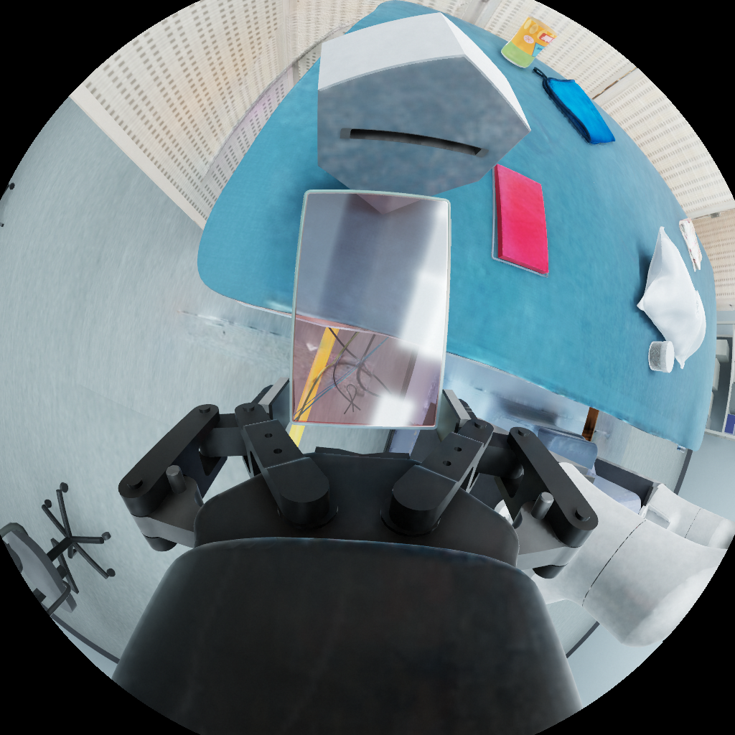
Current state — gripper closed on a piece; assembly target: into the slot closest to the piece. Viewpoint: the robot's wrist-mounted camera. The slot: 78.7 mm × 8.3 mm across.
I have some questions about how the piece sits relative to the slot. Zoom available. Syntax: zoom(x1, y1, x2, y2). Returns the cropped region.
zoom(210, 40, 640, 470)
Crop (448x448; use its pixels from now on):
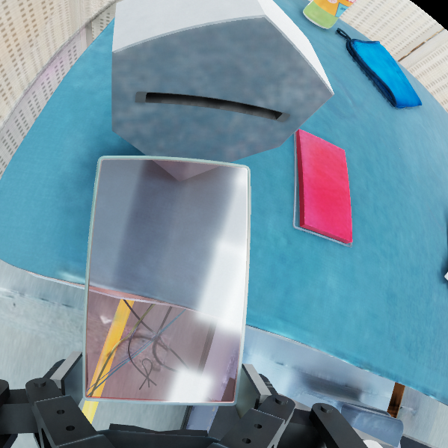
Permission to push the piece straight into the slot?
No. Tilt the piece's back end 7° right and 6° toward the camera, pivoting on its leading end. Roll it 9° clockwise, as seen from its back end. Shift the piece 26 mm right and 4 mm away from the camera. Then guide it straight in.
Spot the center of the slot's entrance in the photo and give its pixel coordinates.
[217, 103]
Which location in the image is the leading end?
[173, 158]
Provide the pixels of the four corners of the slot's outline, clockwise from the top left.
[146, 92], [283, 113], [276, 120], [145, 102]
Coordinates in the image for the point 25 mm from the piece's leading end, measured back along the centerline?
[171, 204]
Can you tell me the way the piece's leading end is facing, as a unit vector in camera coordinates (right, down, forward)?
[0.06, -0.98, -0.19]
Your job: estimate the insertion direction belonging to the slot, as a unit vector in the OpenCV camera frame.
[-0.05, -1.00, -0.08]
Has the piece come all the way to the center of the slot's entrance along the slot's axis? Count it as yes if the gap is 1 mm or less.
no
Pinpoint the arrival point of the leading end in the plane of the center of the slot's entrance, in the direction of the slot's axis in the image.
[169, 102]
